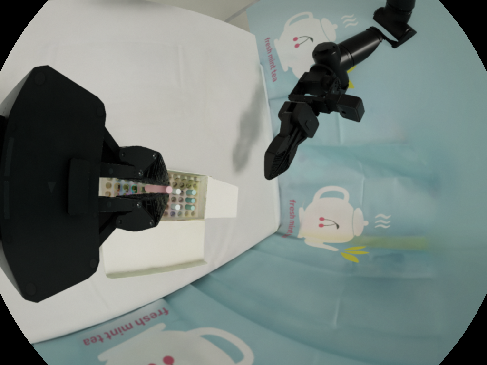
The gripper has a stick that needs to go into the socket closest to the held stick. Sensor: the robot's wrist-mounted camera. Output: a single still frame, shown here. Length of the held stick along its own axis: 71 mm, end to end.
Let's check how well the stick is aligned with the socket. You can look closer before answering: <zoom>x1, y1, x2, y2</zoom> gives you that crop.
<zoom>100, 130, 200, 230</zoom>
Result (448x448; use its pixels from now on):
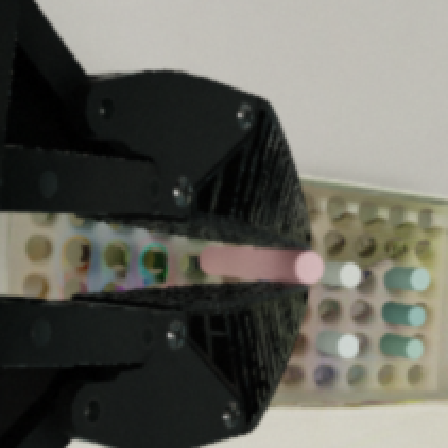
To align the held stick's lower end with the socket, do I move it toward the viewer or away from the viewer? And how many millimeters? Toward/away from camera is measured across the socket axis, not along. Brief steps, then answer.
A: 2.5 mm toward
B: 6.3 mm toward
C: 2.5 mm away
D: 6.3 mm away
Leading end at (211, 260), socket at (192, 263)
Gap along the axis ≈ 29.7 mm
Pushed straight in, it lands at (186, 257)
Its miss has a component of 6.9 px toward the viewer
Scale that way ≈ 2.72 px/mm
Offset = 6.9 / 2.72 = 2.5 mm
Final answer: C
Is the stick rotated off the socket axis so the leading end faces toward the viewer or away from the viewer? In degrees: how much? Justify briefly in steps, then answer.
If it were straight, the stick would be seen about 18° from end-on
It's seen about 20° from end-on
Its tail end leans 20 - 18 = 2° away from the viewer, so its leading end points toward the viewer
Final answer: 2 degrees toward
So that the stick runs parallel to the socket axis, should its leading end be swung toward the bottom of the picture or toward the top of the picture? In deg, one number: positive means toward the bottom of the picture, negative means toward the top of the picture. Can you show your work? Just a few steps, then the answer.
Leading end at (211, 260)
50 mm back along its center line: (275, 265)
If it were straight, that would be at (269, 265)
The difference has a component of 1.3 px toward the top of the picture
At about 3.97 px/mm, that's 1.3 / 3.97 = 0.3 mm
Its tail end leans asin(0.3 / 50) = 0° that way
Final answer: 0
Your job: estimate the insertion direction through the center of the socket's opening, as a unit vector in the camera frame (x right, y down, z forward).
[-0.74, 0.00, 0.68]
